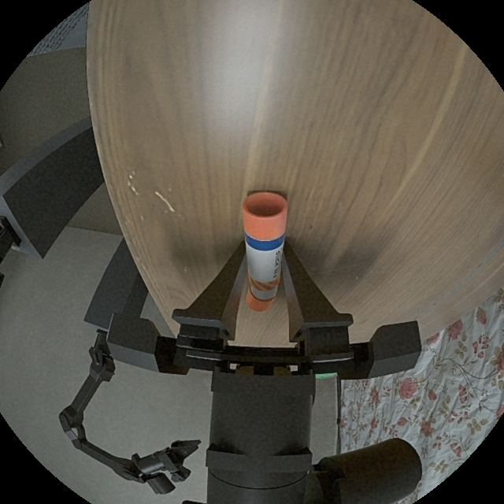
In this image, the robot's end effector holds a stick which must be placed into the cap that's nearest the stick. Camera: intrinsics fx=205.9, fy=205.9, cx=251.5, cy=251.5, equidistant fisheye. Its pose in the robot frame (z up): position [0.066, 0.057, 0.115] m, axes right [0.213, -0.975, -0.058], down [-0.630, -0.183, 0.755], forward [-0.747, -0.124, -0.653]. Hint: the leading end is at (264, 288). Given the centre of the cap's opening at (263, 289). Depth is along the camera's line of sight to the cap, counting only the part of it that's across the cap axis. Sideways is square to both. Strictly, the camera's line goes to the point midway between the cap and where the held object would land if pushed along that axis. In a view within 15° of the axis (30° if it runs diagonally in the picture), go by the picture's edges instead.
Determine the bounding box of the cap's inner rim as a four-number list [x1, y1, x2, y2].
[250, 278, 276, 301]
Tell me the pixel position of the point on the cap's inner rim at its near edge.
(258, 299)
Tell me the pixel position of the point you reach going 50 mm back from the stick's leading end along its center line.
(264, 253)
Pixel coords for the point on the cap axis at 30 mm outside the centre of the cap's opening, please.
(270, 271)
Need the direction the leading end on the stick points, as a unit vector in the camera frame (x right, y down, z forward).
[0.04, 0.65, 0.76]
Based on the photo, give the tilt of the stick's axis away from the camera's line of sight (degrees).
30°
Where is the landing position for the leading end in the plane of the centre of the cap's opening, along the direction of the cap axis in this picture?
(263, 290)
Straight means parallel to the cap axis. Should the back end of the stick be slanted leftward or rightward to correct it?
It should be slanted rightward.
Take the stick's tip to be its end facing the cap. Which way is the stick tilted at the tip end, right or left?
Right
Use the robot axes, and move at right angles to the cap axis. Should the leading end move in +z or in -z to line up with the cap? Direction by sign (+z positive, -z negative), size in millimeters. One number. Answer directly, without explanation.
-1.6
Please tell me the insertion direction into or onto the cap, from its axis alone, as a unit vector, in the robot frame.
[-1.00, -0.05, 0.00]
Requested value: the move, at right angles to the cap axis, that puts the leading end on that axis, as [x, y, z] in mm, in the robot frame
[0.0, -0.4, -1.6]
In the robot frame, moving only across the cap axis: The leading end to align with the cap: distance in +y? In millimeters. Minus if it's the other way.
-0.4
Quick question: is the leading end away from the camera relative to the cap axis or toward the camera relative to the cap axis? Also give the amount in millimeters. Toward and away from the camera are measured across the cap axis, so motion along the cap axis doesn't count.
toward, 1.6 mm
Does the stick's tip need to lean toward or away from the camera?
It needs to lean toward the camera.
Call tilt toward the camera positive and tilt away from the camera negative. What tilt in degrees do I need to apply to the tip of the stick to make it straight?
+5°
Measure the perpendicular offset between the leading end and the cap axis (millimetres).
1.6 mm
